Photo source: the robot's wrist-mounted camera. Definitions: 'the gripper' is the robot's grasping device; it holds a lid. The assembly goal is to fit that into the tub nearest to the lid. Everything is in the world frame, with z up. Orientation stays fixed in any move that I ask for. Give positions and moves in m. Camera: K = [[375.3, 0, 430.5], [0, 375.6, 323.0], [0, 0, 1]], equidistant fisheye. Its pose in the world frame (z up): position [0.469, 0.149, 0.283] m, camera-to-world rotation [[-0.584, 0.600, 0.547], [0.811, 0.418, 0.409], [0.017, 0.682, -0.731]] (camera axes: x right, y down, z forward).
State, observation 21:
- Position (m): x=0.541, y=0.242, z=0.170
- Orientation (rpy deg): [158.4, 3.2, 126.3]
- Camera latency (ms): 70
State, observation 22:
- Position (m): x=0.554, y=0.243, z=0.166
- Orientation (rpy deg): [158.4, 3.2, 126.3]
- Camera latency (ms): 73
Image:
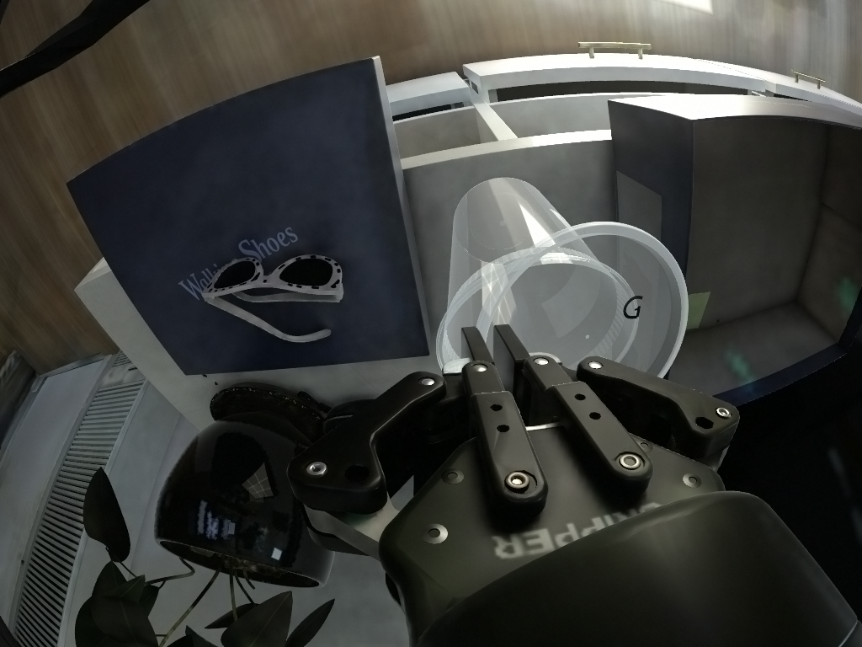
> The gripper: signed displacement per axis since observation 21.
x=0.013, y=0.001, z=-0.004
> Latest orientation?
[158.4, 3.2, 126.3]
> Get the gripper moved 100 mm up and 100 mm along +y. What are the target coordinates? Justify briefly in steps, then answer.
Now at x=0.554, y=0.243, z=0.166
Move by x=0.000, y=0.100, z=0.100
x: 0.554 + 0.000 = 0.554
y: 0.243 + 0.100 = 0.343
z: 0.166 + 0.100 = 0.266
So: x=0.554, y=0.343, z=0.266
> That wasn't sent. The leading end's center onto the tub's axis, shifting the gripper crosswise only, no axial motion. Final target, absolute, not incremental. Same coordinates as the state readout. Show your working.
Now at x=0.554, y=0.243, z=0.166
Move by x=0.028, y=0.001, z=0.000
x: 0.554 + 0.028 = 0.582
y: 0.243 + 0.001 = 0.244
z: 0.166 + 0.000 = 0.166
So: x=0.582, y=0.244, z=0.166
